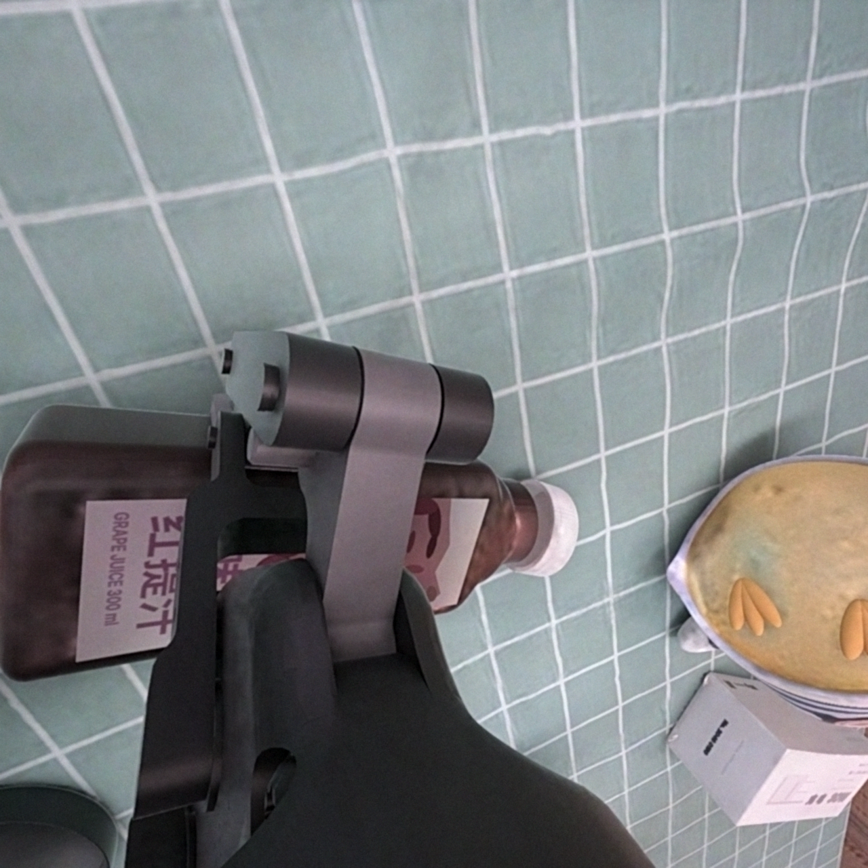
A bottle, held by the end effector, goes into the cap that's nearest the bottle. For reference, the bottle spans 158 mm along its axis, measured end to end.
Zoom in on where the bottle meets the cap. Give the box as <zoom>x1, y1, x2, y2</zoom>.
<zoom>380, 370, 620, 610</zoom>
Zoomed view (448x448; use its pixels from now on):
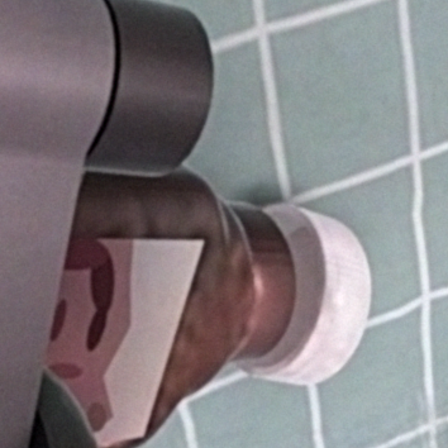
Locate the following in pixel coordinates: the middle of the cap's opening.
(266, 288)
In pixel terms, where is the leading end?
(238, 280)
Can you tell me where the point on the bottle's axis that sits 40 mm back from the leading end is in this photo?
(95, 285)
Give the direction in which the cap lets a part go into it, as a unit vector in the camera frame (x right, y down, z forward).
[0.87, 0.29, 0.39]
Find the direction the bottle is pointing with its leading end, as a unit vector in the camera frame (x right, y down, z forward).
[0.83, 0.08, 0.56]
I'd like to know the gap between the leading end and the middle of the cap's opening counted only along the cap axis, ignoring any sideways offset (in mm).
8.3 mm
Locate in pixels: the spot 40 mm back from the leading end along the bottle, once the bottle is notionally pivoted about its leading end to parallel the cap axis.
(86, 241)
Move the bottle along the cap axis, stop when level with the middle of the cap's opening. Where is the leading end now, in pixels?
(267, 288)
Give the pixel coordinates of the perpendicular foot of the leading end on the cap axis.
(238, 280)
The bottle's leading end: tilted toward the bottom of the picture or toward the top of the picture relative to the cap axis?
up
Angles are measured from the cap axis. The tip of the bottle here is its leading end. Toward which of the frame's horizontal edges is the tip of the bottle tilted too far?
Toward the top edge
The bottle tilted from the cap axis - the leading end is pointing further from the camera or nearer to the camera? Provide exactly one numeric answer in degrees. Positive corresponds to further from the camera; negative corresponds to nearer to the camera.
10
